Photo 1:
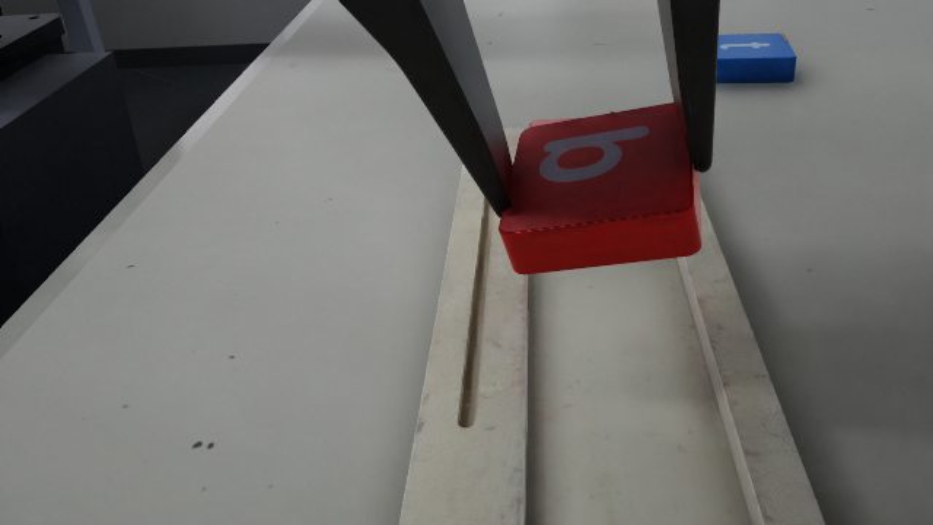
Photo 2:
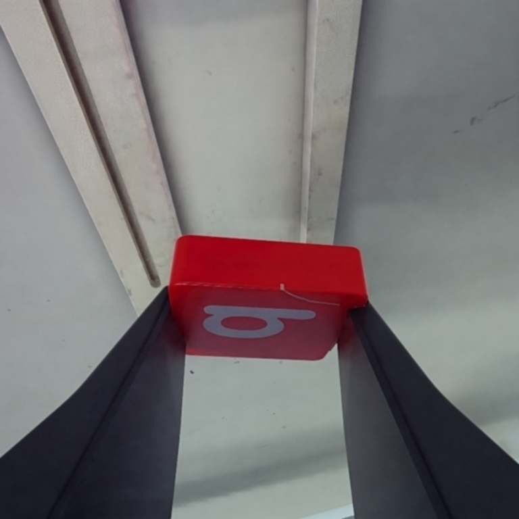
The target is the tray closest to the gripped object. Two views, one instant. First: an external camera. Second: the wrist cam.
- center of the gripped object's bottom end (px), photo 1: (609, 206)
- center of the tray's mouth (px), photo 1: (616, 341)
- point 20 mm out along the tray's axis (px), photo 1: (618, 248)
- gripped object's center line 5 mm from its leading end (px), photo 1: (603, 184)
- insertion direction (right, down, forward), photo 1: [0.06, 0.87, 0.48]
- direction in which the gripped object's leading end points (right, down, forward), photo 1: [0.30, 0.74, 0.60]
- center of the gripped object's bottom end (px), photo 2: (260, 286)
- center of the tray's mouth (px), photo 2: (242, 200)
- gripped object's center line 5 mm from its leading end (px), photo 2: (260, 309)
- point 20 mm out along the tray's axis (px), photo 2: (260, 256)
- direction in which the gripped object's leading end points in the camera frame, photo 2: [0.00, -0.84, 0.55]
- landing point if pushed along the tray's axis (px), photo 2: (235, 202)
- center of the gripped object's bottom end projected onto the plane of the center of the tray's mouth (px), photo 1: (607, 341)
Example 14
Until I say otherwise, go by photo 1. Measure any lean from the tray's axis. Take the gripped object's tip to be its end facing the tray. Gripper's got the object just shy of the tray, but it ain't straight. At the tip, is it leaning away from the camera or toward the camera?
Away
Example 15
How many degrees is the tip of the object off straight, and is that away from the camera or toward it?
12°, away from the camera
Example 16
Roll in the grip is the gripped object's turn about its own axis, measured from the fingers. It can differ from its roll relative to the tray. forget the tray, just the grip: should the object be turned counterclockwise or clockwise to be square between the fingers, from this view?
counterclockwise
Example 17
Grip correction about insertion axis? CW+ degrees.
-9°
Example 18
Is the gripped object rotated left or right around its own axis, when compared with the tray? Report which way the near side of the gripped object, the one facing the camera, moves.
left
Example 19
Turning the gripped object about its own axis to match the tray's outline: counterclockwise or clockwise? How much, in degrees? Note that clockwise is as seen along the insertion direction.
9 deg counterclockwise
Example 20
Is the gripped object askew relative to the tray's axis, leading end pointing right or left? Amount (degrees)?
12 deg right
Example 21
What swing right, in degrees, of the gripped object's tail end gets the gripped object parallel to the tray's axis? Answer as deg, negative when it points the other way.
12
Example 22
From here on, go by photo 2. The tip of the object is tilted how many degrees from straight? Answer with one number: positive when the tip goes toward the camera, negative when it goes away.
+9°
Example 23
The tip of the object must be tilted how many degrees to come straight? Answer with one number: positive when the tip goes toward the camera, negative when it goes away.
-9°
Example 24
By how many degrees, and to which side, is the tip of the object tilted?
15° to the right
